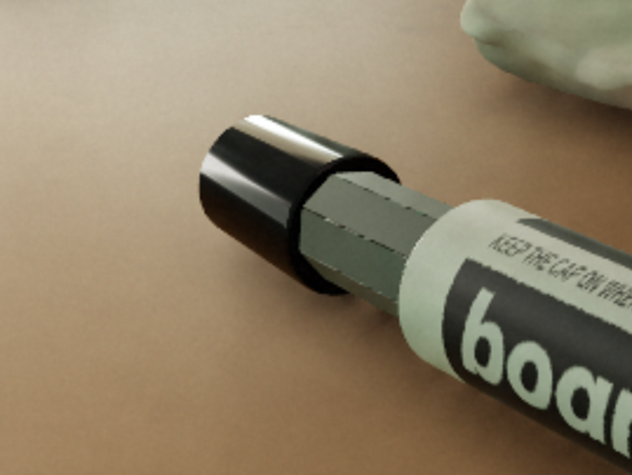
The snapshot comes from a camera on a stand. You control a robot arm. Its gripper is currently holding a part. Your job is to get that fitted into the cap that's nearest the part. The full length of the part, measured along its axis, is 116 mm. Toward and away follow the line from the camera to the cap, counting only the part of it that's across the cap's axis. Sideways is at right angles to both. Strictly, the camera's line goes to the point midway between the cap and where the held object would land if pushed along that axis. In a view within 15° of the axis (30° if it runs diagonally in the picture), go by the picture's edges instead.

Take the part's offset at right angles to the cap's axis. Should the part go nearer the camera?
No

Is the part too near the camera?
Yes

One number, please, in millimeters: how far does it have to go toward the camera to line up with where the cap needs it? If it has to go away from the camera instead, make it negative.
-2.7 mm
